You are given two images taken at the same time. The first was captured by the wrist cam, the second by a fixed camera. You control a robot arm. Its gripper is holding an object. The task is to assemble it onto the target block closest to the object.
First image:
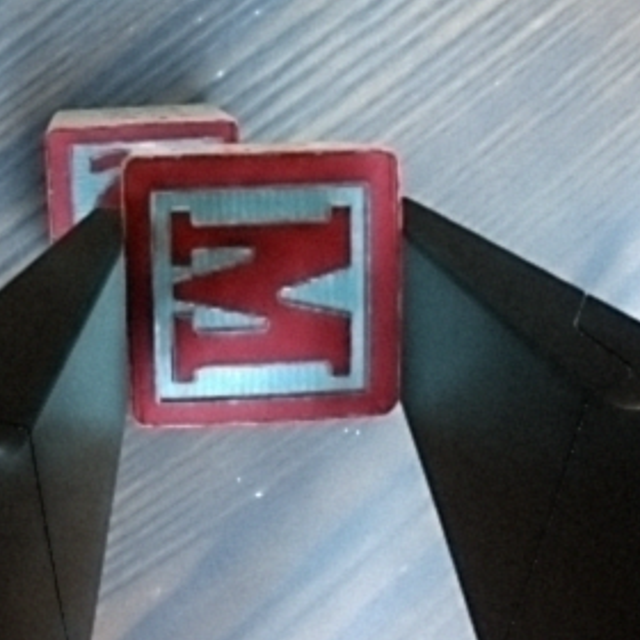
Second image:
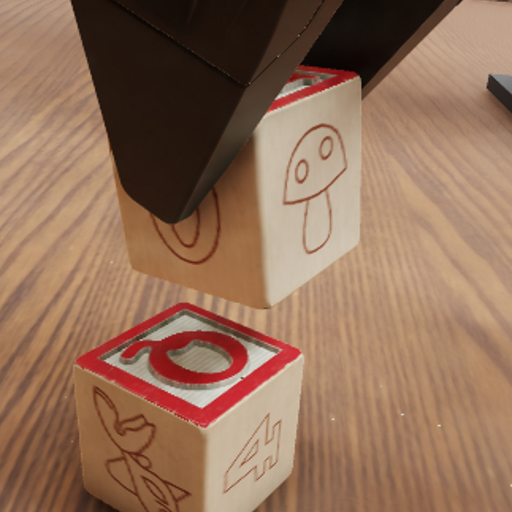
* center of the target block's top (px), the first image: [146, 218]
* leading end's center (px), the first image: [242, 251]
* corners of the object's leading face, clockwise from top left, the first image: [131, 147], [346, 140], [348, 351], [138, 359]
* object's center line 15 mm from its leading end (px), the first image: [252, 269]
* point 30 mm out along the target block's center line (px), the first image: [160, 267]
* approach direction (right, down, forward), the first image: [-0.08, -0.12, 0.99]
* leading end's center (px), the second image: [247, 256]
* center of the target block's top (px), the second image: [192, 355]
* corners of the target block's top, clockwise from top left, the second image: [67, 360], [182, 298], [308, 350], [205, 429]
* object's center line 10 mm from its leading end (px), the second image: [243, 203]
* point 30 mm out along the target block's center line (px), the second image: [194, 194]
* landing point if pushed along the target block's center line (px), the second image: [243, 332]
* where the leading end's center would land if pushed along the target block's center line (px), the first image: [226, 228]
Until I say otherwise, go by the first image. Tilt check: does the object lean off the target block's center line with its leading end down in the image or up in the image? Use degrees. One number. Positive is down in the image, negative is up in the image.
5
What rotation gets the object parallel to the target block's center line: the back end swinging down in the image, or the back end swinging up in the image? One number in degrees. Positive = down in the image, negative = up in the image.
5
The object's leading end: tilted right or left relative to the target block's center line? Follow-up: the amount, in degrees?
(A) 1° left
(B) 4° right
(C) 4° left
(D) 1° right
B
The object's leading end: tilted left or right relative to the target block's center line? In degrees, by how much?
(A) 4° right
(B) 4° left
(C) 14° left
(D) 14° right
A
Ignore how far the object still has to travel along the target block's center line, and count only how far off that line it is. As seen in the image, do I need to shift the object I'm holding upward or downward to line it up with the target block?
upward
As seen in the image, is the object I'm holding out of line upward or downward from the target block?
downward
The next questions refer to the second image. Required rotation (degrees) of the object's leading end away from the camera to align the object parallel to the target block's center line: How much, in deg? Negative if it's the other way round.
0
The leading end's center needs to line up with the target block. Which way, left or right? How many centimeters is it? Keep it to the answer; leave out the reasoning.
0.92 cm left
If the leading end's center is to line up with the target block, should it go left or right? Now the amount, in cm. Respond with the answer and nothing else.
0.92 cm left
